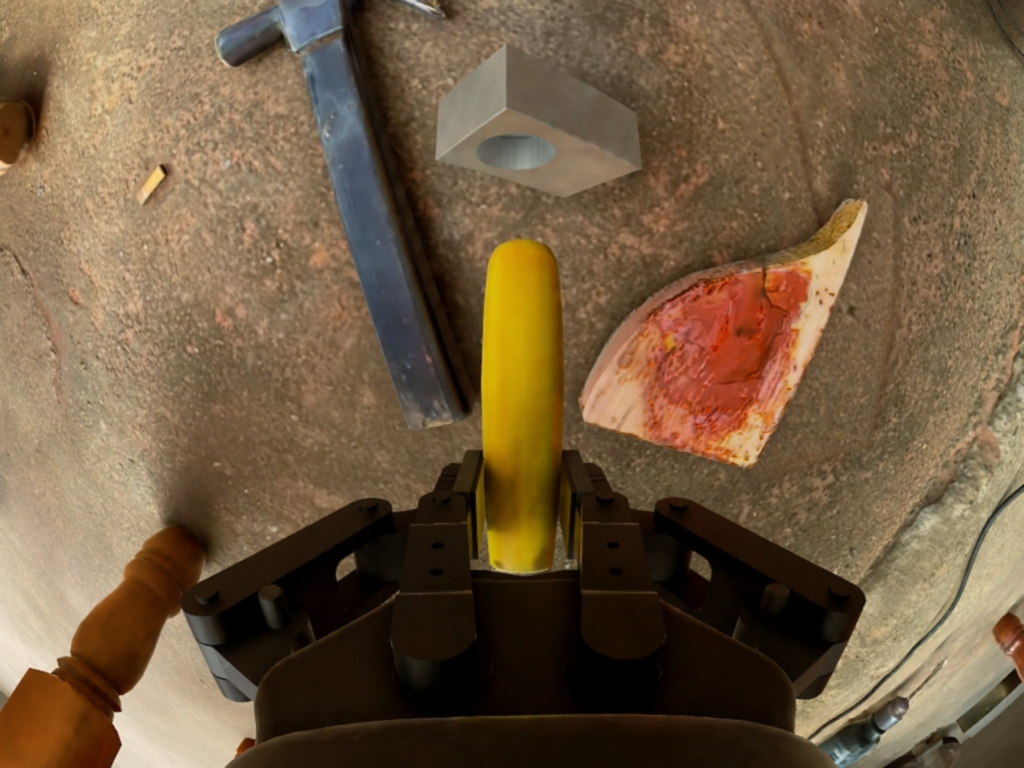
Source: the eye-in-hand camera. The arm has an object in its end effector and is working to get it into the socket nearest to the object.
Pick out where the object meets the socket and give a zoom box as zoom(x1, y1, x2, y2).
zoom(280, 10, 750, 480)
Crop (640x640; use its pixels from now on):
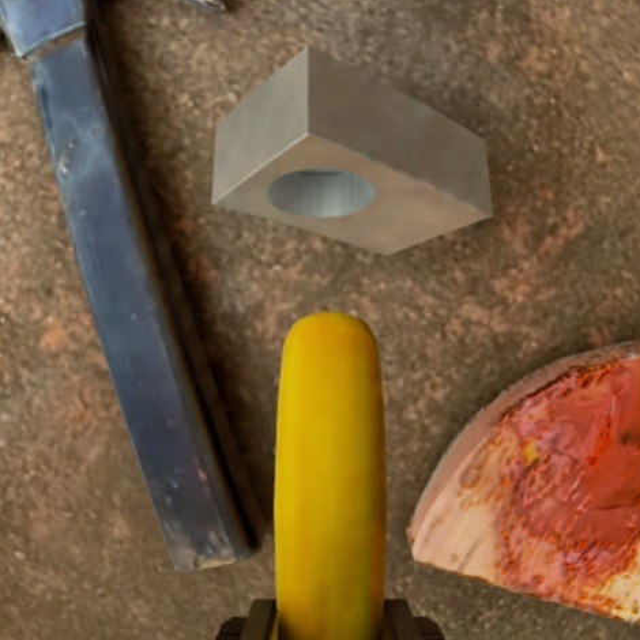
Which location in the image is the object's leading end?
(331, 321)
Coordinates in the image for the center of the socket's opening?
(321, 194)
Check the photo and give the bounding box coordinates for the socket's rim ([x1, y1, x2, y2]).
[266, 168, 375, 217]
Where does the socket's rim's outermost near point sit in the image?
(320, 168)
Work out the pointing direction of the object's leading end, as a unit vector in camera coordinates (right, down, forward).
[0.01, -0.99, 0.14]
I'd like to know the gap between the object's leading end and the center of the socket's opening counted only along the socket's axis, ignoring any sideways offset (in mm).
32.6 mm
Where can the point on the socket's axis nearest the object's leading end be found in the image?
(321, 309)
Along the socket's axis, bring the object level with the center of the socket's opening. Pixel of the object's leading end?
(330, 212)
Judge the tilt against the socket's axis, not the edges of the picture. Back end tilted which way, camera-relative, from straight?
Toward the camera.
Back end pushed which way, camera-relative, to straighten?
Away from the camera.
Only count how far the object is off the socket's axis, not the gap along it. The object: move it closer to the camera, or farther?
Closer
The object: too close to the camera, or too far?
Too far
